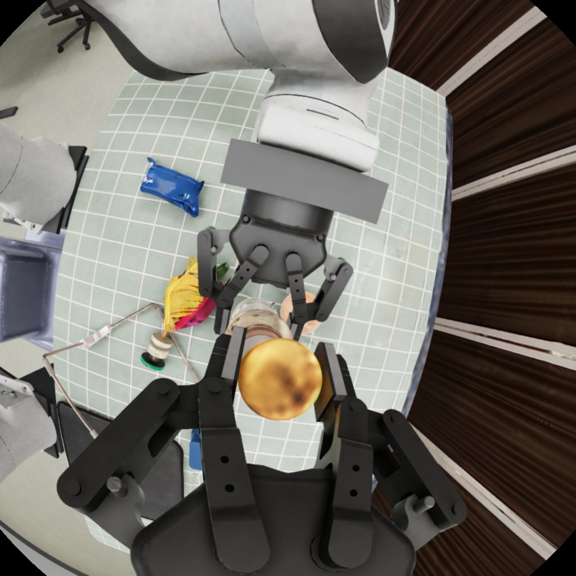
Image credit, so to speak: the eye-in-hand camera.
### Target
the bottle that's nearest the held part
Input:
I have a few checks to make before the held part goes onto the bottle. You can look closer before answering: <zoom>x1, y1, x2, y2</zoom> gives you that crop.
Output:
<zoom>190, 310, 320, 440</zoom>
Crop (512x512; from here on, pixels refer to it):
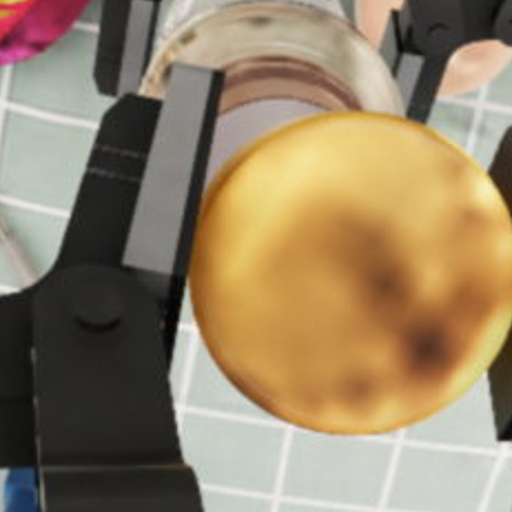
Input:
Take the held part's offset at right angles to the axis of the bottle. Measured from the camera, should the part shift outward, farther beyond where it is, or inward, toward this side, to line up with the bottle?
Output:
Outward
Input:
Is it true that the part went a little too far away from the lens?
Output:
No
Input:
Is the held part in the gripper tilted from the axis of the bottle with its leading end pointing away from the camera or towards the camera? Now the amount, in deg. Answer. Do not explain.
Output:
away, 14 degrees
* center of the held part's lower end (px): (341, 262)
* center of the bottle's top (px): (279, 199)
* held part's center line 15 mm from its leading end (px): (358, 276)
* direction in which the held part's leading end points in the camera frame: [-0.17, 0.22, 0.96]
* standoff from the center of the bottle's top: 34.4 mm
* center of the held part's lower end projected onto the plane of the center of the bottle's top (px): (320, 184)
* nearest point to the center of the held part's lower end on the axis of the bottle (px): (289, 280)
